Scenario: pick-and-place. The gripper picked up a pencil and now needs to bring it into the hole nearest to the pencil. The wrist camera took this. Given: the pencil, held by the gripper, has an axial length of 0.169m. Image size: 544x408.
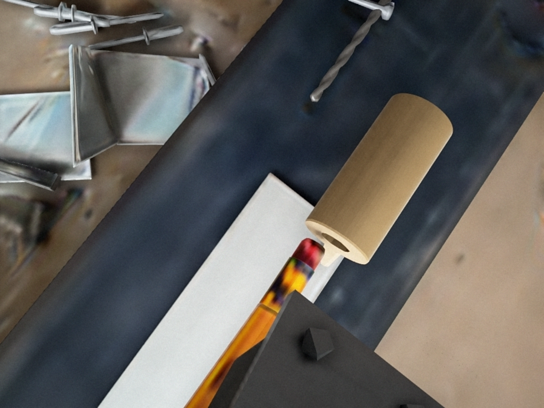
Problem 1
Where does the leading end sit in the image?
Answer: (316, 244)
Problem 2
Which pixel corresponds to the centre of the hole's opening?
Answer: (335, 242)
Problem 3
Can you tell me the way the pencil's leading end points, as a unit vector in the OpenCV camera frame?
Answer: [0.57, -0.77, 0.30]
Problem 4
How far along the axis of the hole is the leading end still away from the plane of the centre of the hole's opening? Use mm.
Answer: 3.1 mm
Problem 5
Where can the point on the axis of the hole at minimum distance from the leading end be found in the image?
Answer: (329, 251)
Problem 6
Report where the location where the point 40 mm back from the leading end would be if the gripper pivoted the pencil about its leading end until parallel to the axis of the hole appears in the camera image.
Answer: (233, 364)
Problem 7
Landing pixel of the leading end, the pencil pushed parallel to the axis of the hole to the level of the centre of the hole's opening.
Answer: (322, 235)
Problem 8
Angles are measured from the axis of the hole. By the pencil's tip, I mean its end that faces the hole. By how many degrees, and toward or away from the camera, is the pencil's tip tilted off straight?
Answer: 6 degrees, away from the camera.
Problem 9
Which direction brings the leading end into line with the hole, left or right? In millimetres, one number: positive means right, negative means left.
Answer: 4.2
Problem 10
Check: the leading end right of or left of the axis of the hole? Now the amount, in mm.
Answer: Left, 4.2 mm
